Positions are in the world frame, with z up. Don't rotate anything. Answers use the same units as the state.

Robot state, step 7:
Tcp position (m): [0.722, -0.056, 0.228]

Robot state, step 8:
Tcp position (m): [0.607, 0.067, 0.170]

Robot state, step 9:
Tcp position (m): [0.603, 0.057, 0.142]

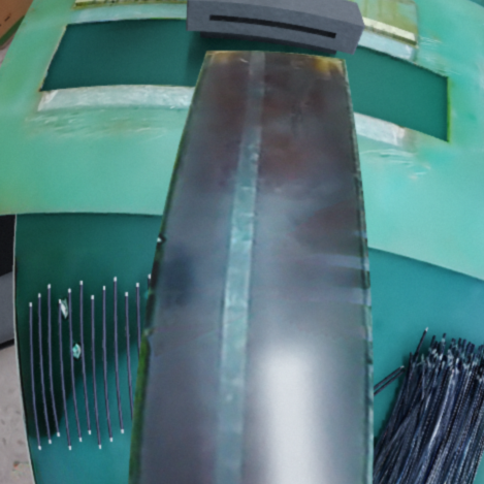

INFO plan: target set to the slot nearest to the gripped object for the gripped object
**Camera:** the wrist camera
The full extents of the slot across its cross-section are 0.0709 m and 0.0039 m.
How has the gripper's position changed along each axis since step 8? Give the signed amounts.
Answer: [-0.004, -0.010, -0.028]
